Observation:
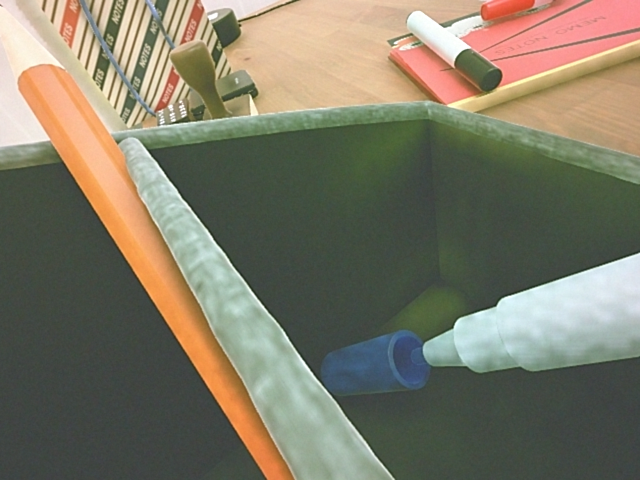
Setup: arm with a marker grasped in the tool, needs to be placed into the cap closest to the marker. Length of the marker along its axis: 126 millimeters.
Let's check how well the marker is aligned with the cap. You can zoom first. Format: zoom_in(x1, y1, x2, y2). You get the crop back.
zoom_in(340, 270, 500, 430)
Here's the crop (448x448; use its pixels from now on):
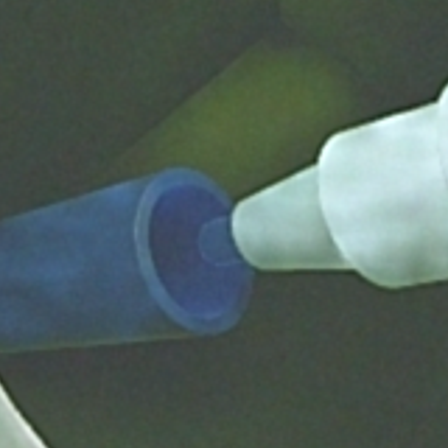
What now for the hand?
It's lined up and straight, so push it straight in.
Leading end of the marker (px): (209,245)
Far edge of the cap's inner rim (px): (240,240)
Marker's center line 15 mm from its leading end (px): (340,214)
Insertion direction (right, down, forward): [-0.52, 0.39, 0.76]
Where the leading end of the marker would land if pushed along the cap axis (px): (194,248)
